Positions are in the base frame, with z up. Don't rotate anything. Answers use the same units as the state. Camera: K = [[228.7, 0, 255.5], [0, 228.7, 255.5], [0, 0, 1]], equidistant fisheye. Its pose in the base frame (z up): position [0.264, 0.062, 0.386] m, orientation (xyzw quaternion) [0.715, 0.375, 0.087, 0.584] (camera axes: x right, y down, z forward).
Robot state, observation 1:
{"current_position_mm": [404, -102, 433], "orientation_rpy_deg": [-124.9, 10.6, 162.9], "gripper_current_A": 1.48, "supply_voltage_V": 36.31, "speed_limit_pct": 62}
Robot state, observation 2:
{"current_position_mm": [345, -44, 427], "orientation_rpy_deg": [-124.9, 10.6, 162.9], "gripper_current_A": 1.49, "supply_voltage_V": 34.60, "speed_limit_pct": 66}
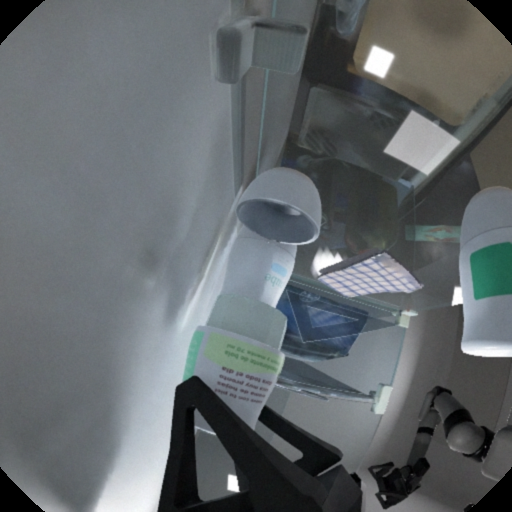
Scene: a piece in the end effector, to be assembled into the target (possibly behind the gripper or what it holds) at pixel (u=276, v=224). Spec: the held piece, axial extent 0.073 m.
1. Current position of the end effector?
[345, -44, 427]

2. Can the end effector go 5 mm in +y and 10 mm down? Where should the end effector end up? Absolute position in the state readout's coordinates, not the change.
[345, -39, 417]

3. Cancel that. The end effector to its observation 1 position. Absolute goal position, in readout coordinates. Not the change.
[404, -102, 433]

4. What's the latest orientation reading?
[-124.9, 10.6, 162.9]
